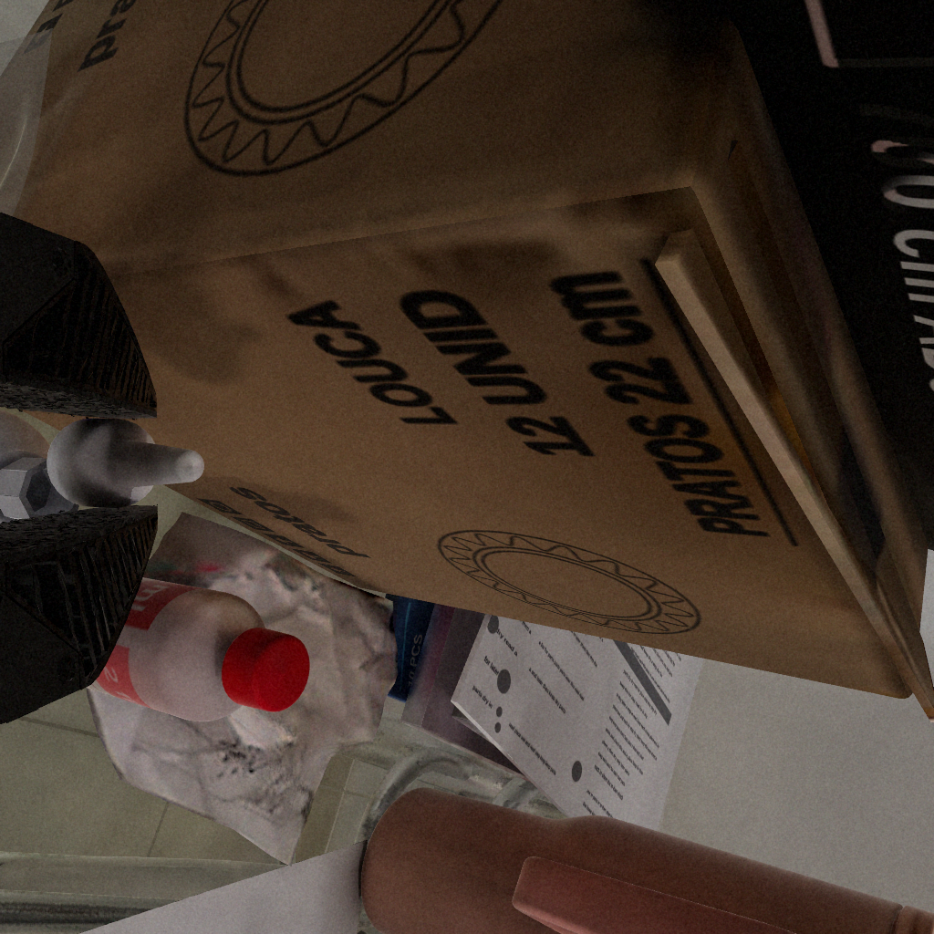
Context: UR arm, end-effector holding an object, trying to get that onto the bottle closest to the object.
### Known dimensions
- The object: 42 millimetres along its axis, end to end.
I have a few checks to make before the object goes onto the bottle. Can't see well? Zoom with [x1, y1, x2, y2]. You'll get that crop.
[0, 290, 340, 630]
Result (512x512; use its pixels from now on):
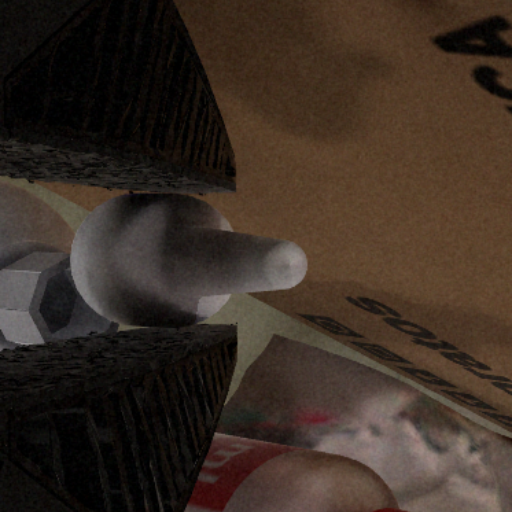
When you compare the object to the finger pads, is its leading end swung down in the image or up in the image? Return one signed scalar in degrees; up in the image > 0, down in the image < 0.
0
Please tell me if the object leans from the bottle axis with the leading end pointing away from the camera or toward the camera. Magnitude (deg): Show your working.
Leading end at (135, 259)
30 mm back along its center line: (239, 263)
If it were straight, that would be at (261, 266)
The difference has a component of 21.8 px toward the camera
At about 6.5 px/mm, that's 21.8 / 6.5 = 3.4 mm
Its back end leans asin(3.4 / 30) = 7° that way, so its leading end points away from the camera
So: away, 7 degrees
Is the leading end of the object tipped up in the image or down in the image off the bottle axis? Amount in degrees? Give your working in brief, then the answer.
Leading end at (135, 259)
30 mm back along its center line: (239, 263)
If it were straight, that would be at (261, 266)
The difference has a component of 1.1 px up in the image
At about 7.55 px/mm, that's 1.1 / 7.55 = 0.1 mm
Its back end leans asin(0.1 / 30) = 0° that way
So: 0 degrees
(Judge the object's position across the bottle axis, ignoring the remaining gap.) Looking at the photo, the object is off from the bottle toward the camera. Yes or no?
No
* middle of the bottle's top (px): (79, 304)
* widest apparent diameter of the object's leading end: 133 px
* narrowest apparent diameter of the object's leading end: 130 px
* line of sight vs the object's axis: 25 degrees
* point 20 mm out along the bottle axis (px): (157, 311)
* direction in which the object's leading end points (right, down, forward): [-0.75, -0.02, 0.66]
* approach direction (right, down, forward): [-0.82, -0.03, 0.58]
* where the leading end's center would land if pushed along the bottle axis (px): (113, 258)
